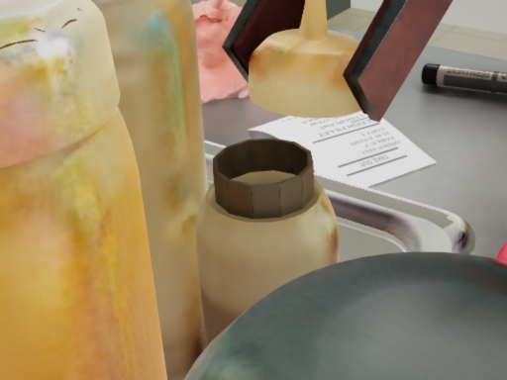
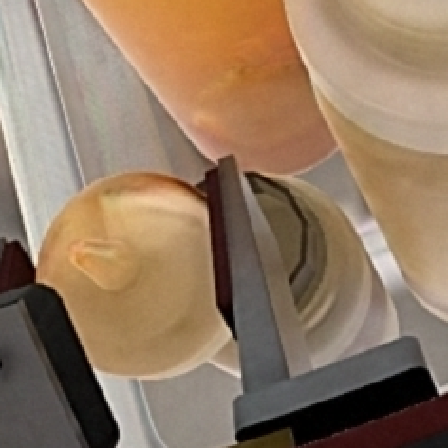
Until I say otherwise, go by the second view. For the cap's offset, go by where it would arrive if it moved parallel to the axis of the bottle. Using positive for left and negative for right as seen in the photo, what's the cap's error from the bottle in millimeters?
+11.0 mm
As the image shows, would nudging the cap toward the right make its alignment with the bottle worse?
No
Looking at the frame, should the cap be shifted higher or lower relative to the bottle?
Higher
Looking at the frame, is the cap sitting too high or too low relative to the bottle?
Too low
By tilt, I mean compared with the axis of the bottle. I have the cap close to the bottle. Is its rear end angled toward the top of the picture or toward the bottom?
Bottom
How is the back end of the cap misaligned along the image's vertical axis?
Tilted down
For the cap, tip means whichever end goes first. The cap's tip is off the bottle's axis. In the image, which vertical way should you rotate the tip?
Down
